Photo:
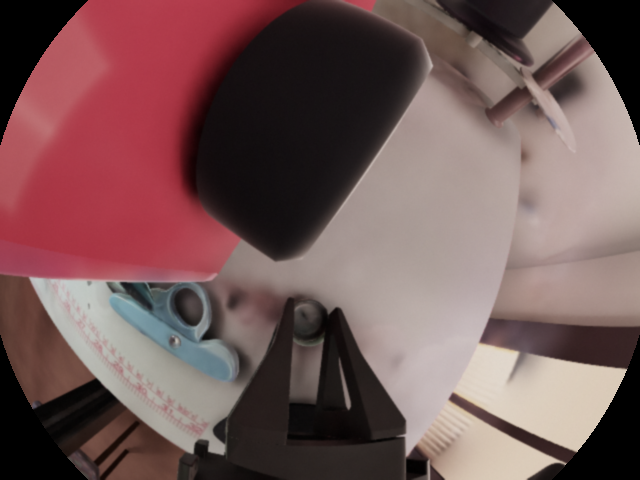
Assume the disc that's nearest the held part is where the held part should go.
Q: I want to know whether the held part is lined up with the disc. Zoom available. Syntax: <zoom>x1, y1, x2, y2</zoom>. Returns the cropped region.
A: <zoom>260, 270, 360, 370</zoom>
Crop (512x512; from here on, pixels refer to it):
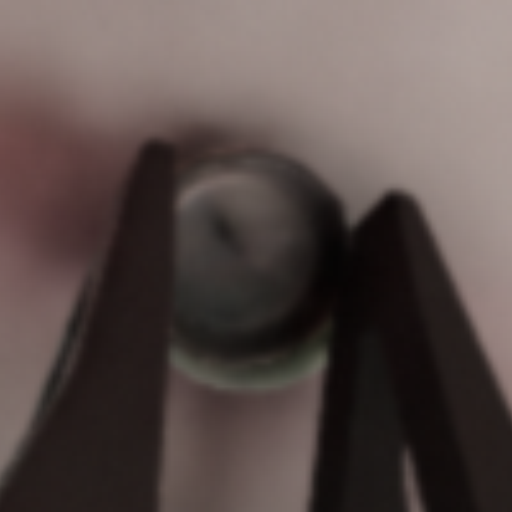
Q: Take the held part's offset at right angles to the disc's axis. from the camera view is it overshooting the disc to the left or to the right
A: to the left
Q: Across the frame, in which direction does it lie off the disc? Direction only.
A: left
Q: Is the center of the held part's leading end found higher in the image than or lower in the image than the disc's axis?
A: Higher
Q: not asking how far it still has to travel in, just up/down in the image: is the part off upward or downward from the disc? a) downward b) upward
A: b
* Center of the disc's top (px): (252, 280)
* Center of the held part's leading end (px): (239, 254)
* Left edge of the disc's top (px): (132, 281)
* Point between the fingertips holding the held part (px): (267, 187)
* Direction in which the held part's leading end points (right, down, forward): [-0.25, 0.09, 0.96]
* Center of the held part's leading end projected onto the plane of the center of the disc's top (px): (236, 249)
